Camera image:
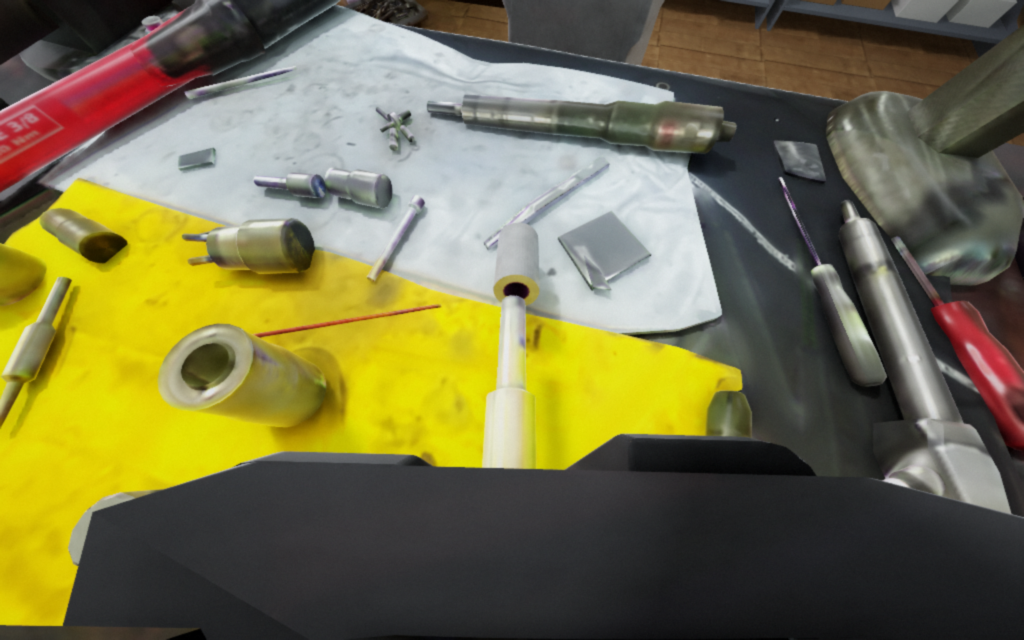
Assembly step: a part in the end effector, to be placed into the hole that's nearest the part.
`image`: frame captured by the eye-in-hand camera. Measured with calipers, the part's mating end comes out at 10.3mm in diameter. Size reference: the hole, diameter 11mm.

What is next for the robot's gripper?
Swing the part's rear end 9° nearer to the camera, pivoting on its leading end. Move the part 1 mm to the right and 5 mm further from the camera. Then push it straight in.

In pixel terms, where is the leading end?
(513, 301)

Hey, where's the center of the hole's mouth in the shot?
(516, 291)

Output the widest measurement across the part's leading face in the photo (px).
24 px

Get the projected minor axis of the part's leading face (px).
13 px

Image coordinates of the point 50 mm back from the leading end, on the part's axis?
(510, 423)

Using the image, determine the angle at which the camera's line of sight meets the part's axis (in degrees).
56°

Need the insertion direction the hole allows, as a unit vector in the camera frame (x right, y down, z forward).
[0.04, -0.77, 0.64]

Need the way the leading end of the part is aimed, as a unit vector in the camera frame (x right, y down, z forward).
[0.02, -0.86, 0.51]

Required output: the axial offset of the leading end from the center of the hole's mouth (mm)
11 mm

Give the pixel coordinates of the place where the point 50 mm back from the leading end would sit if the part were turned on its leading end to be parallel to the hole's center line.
(508, 415)

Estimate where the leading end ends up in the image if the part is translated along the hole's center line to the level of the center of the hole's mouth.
(514, 283)
